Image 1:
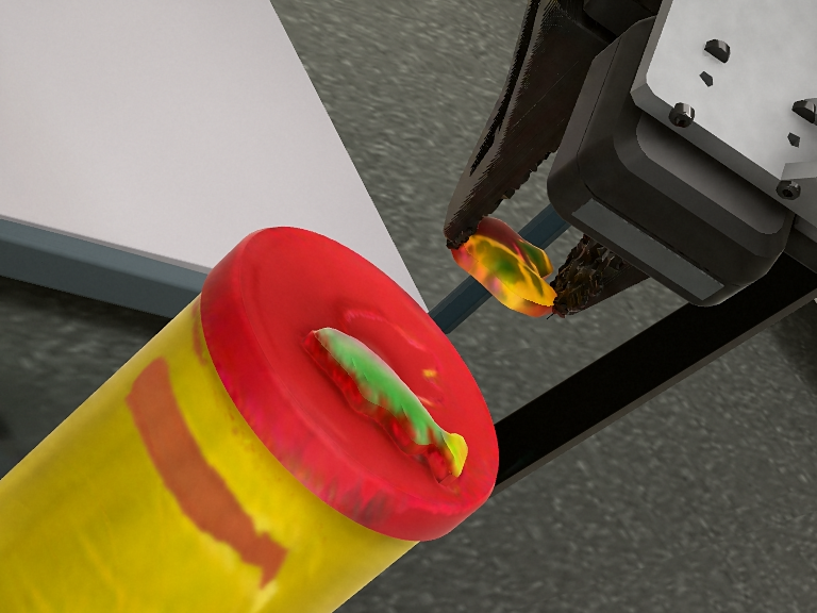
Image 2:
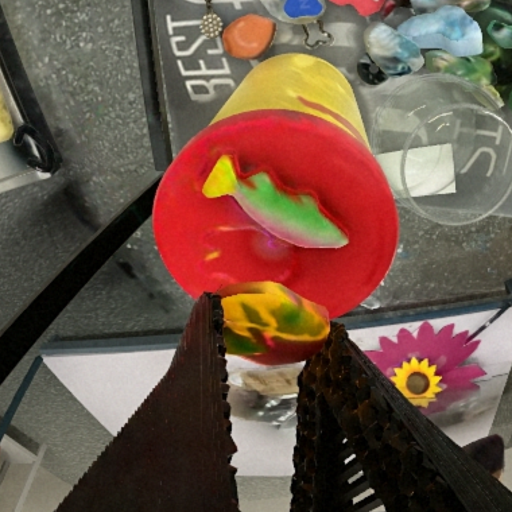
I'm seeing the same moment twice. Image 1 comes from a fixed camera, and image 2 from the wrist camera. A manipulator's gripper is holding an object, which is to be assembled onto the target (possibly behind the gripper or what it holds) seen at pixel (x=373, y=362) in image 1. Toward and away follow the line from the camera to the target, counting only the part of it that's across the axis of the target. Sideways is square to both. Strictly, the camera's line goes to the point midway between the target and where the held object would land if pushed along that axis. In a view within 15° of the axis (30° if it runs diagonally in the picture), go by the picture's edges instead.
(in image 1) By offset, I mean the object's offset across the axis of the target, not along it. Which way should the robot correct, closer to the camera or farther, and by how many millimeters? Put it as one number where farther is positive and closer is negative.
+6.8 mm

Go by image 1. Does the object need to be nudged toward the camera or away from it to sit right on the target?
Away from it

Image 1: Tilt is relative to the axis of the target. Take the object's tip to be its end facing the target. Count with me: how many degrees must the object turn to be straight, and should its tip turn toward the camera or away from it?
3 degrees, toward the camera.

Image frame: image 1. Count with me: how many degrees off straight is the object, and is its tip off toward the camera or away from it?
3 degrees, away from the camera.

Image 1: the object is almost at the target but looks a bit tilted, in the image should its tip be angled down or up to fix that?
its tip should be angled up.

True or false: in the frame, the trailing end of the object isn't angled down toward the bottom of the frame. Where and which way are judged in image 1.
True

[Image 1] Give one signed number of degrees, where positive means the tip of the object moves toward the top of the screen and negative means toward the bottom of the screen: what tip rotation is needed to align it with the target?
3

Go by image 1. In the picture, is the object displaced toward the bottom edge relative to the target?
Yes

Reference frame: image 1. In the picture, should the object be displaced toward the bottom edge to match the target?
No

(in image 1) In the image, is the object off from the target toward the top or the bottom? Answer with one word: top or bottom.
bottom
